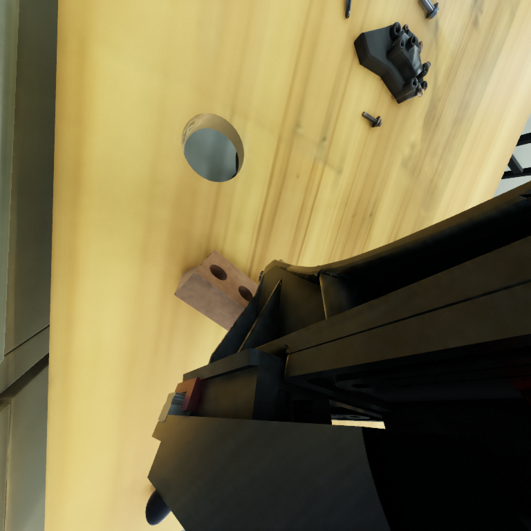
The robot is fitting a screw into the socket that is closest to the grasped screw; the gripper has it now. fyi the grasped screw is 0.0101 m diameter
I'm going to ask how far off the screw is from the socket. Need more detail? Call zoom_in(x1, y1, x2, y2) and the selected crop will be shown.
zoom_in(200, 240, 300, 340)
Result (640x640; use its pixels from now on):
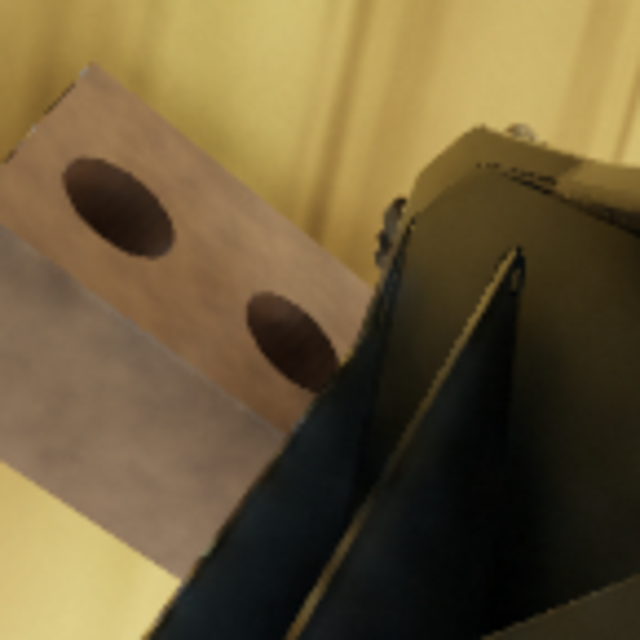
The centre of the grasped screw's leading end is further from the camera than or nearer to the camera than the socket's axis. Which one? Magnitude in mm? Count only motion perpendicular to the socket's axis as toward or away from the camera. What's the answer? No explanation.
5.1 mm further
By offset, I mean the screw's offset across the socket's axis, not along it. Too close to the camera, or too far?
Too far.
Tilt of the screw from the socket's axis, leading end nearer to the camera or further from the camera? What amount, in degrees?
14.2° further
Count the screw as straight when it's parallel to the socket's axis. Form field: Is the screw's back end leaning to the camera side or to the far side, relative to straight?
The back end leans 14.2° to the camera side.
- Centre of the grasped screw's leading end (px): (385, 264)
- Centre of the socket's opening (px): (294, 341)
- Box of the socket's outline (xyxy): [245, 292, 341, 393]
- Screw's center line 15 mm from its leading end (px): (459, 195)
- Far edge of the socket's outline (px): (316, 322)
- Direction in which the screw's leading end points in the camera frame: [-0.61, 0.60, 0.52]
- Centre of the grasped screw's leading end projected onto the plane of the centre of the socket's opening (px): (311, 332)
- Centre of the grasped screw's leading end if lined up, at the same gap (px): (370, 271)
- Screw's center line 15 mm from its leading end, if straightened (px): (468, 187)
